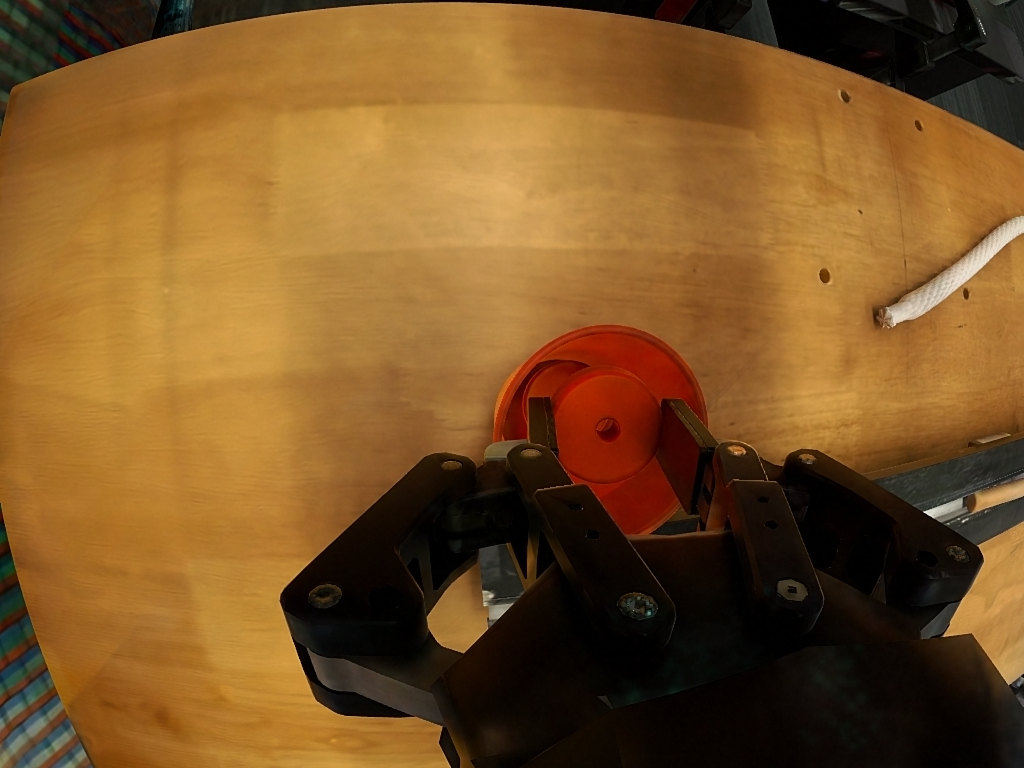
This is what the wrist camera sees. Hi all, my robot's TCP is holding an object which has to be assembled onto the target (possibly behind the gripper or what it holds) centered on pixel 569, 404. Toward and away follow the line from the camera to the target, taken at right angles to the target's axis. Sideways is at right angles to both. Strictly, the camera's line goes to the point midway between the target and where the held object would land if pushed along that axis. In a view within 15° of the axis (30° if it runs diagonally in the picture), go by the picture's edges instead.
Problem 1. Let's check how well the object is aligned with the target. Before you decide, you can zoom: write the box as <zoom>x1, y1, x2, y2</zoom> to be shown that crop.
<zoom>500, 320, 710, 530</zoom>
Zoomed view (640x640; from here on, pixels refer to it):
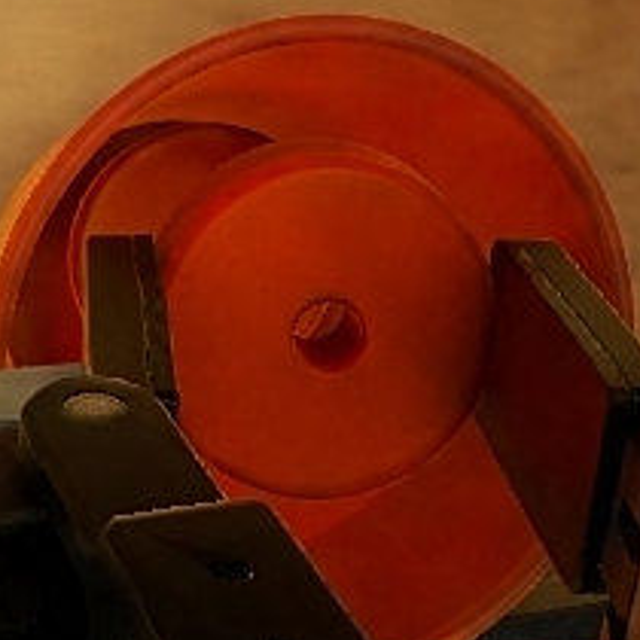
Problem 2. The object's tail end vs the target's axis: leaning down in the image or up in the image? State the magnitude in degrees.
down, 8°
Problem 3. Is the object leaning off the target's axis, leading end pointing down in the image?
no
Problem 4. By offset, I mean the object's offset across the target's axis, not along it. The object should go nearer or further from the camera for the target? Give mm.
Nearer, 0.9 mm.
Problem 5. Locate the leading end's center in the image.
(310, 306)
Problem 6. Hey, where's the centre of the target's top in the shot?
(210, 256)
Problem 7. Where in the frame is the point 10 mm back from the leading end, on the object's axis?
(327, 331)
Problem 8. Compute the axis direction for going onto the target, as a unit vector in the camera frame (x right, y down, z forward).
[-0.13, -0.07, 0.99]
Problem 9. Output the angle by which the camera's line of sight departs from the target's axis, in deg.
15°
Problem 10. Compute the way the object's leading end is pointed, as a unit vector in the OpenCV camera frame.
[-0.01, -0.18, 0.98]
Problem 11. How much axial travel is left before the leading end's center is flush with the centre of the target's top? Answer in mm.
Hard to tell when looking along the axis: about 33 to 56 mm. A look from the side would settle it.
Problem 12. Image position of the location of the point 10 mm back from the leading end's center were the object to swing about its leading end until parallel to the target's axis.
(338, 320)
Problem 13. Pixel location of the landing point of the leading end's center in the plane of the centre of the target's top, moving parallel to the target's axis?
(215, 260)
